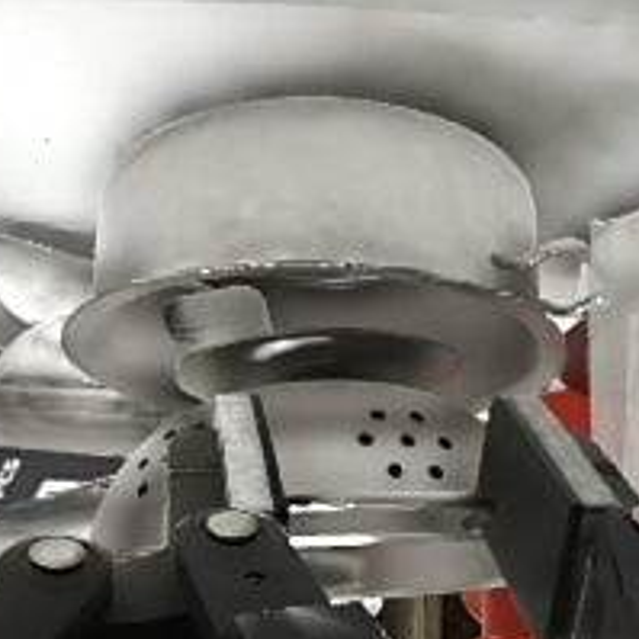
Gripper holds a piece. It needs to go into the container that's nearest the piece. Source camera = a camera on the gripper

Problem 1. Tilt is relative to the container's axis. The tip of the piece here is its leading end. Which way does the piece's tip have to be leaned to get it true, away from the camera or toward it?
Away
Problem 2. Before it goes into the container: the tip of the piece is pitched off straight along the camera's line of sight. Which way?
Toward the lens
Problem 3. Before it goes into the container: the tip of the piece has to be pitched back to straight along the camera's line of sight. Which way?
Away from the lens
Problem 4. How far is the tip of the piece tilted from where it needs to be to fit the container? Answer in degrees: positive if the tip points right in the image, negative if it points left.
-3°
